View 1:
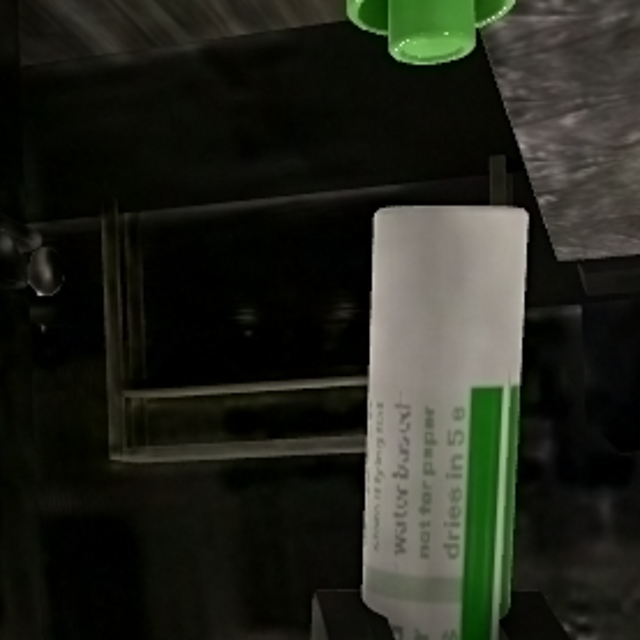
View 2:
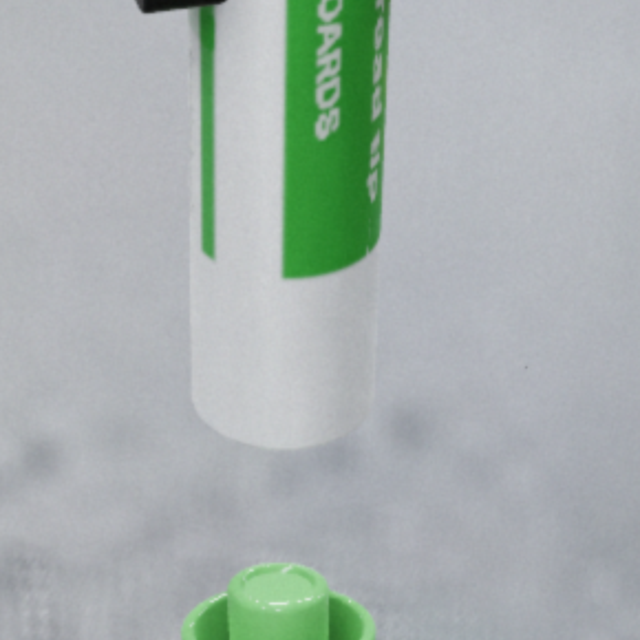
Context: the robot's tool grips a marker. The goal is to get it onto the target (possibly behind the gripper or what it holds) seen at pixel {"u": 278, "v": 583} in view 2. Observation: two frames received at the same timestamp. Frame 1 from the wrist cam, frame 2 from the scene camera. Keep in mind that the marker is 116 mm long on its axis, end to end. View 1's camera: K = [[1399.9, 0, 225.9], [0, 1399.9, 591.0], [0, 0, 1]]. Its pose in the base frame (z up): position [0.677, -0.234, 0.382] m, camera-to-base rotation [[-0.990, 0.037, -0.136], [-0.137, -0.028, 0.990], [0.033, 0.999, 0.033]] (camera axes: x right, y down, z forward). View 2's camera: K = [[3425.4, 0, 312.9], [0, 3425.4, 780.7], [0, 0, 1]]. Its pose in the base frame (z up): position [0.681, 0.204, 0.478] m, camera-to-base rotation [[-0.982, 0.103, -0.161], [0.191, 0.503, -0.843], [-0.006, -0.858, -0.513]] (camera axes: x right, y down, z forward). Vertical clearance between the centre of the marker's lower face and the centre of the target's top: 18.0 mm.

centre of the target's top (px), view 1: (432, 51)
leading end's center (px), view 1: (450, 208)
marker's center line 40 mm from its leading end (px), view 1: (436, 561)
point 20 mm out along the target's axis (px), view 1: (437, 231)
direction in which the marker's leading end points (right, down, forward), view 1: [0.01, -0.98, -0.22]
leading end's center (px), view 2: (282, 400)
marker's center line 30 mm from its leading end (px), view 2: (287, 118)
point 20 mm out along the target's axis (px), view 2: (275, 390)
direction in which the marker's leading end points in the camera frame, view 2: [-0.02, 0.75, 0.67]
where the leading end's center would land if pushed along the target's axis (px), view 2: (284, 572)
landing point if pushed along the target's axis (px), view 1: (446, 45)

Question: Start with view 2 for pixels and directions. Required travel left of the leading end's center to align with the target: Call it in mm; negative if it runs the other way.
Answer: 0.6

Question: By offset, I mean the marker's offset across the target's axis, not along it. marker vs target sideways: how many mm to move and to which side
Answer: 0.6 mm, left

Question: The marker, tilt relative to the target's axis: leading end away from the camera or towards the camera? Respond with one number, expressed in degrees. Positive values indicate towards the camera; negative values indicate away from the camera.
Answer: -10.9

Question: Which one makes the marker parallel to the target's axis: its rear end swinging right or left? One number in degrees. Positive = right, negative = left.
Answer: -1.2

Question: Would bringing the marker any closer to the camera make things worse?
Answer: No

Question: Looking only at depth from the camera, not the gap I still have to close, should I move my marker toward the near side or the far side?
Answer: Toward the near side.
